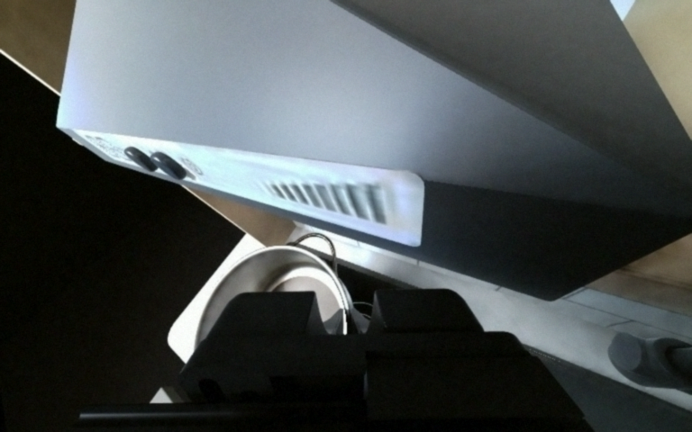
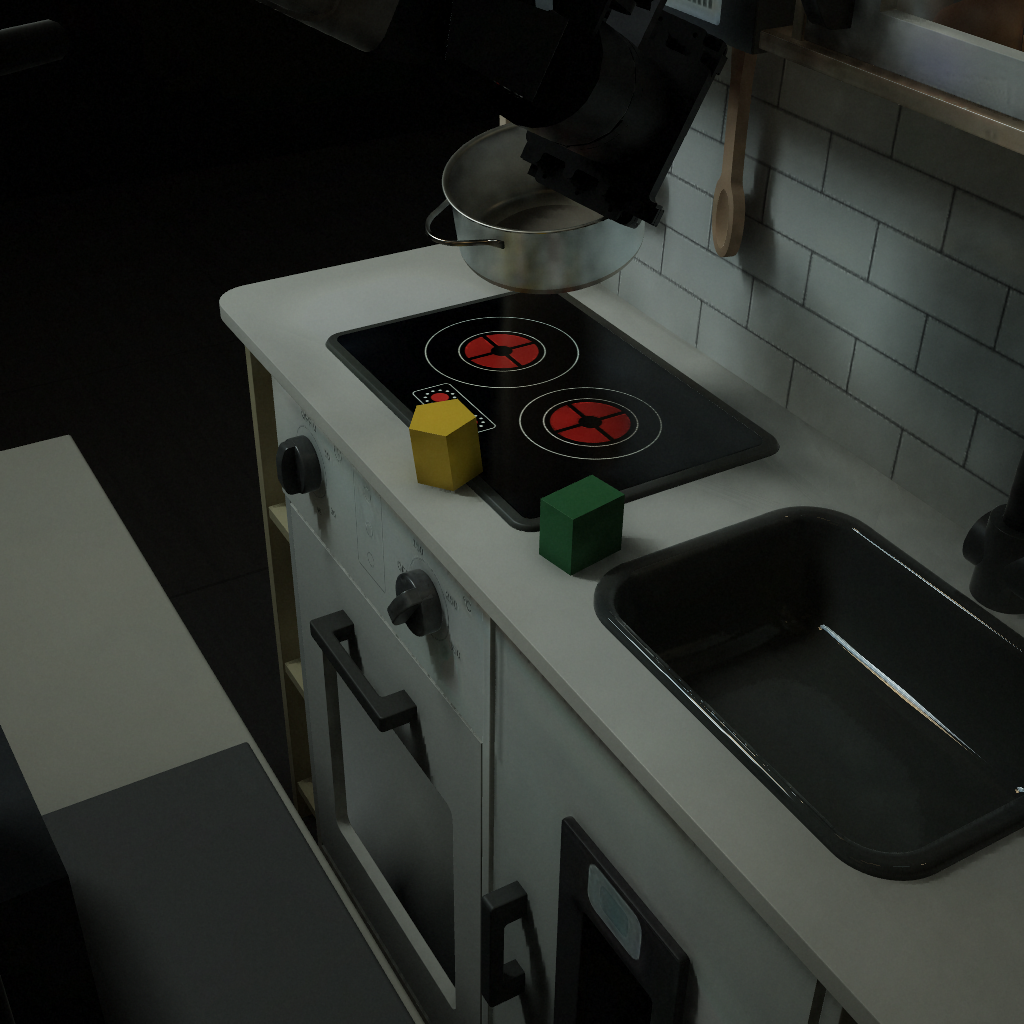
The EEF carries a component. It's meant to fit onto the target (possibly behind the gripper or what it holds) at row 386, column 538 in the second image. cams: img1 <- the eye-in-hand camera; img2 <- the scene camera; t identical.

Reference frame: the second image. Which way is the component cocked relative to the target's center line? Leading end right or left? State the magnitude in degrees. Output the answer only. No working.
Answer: 5° right
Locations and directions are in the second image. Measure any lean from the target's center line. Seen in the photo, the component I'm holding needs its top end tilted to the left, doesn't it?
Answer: No
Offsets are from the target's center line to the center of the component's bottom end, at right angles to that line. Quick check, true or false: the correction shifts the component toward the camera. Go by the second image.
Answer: False
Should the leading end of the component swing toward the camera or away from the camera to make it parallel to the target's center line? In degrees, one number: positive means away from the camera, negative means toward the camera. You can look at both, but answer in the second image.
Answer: -12
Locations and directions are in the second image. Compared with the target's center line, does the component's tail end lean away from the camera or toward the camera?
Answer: Toward
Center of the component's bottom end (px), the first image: [298, 322]
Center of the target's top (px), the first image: [321, 322]
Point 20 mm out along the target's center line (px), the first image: [316, 320]
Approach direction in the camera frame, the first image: [0.25, 0.58, 0.77]
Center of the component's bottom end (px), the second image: [551, 245]
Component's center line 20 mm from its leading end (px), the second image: [549, 217]
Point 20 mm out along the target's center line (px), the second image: [538, 359]
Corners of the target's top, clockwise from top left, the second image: [333, 336], [546, 285], [769, 441], [526, 520]
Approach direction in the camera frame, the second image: [-0.01, 0.83, 0.56]
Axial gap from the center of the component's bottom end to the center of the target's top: 110.8 mm
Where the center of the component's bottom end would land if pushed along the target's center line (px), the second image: [546, 404]
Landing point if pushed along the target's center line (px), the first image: [333, 336]
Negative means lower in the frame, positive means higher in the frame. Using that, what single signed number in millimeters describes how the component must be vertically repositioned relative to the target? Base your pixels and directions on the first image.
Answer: +9.7 mm
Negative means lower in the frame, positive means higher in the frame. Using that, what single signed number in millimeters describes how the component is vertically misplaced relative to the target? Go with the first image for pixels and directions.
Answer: -9.7 mm
